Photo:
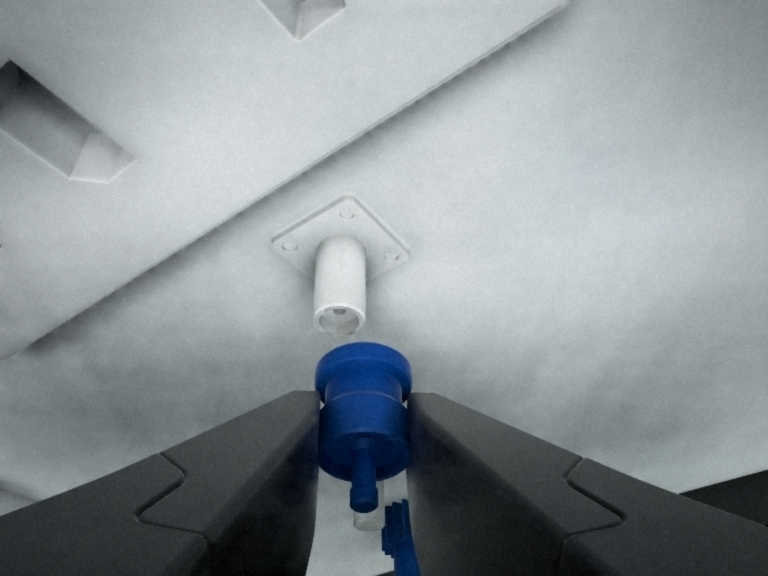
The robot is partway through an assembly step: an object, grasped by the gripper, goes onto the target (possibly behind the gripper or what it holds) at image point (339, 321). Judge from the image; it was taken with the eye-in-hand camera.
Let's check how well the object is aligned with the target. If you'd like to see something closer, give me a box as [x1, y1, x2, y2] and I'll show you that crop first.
[180, 266, 490, 576]
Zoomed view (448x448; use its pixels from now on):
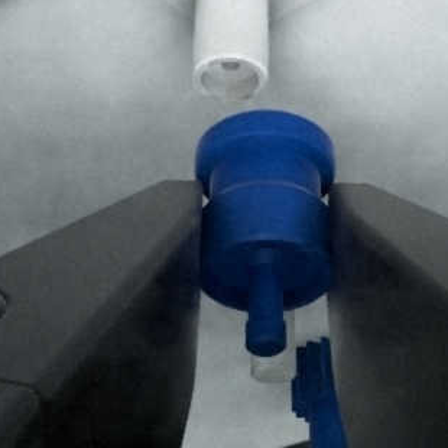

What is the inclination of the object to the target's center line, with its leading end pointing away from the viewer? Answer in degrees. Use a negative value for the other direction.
5.1

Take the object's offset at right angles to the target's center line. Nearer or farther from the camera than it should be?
farther

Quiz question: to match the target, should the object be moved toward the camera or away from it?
Toward it
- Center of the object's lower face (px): (265, 153)
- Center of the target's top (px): (230, 80)
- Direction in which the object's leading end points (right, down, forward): [-0.02, -0.69, 0.72]
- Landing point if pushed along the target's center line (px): (265, 94)
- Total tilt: 5.1 degrees
